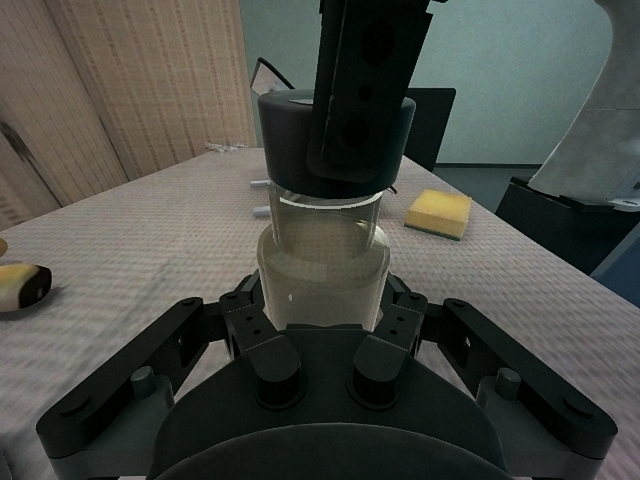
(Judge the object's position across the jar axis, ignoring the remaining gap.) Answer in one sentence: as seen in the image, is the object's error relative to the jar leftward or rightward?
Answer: Its error is rightward.

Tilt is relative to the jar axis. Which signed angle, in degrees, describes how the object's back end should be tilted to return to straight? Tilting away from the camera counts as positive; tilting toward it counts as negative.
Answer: +8°

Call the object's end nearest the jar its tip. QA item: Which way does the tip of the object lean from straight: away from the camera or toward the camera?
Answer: The tip leans 8° away from the camera.
